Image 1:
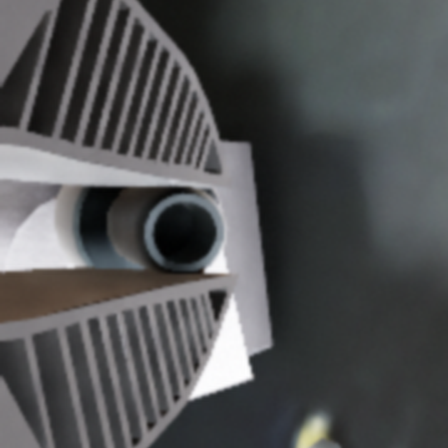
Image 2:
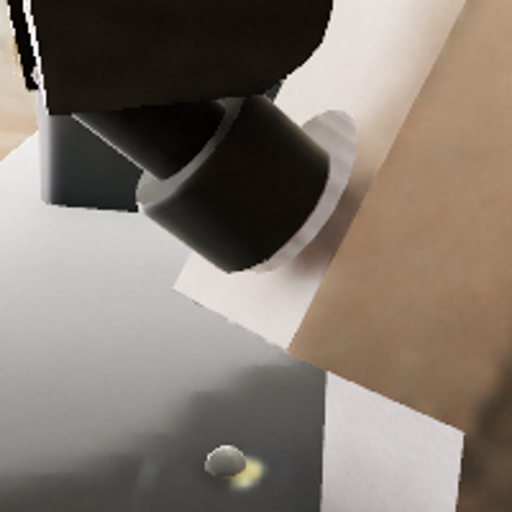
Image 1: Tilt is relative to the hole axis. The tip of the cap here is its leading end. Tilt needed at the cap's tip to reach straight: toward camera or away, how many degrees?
Toward, 8°

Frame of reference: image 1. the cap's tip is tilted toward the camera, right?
no

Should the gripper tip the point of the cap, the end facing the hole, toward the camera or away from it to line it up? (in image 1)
Toward the camera

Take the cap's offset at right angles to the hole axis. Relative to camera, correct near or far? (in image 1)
Near

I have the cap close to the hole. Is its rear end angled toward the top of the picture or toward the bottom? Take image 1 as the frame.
Bottom

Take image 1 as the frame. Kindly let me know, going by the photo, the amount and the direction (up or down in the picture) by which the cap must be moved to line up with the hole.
Down, 8.8 mm

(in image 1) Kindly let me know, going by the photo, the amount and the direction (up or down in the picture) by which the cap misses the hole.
Up, 8.8 mm

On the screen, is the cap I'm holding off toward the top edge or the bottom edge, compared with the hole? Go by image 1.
top
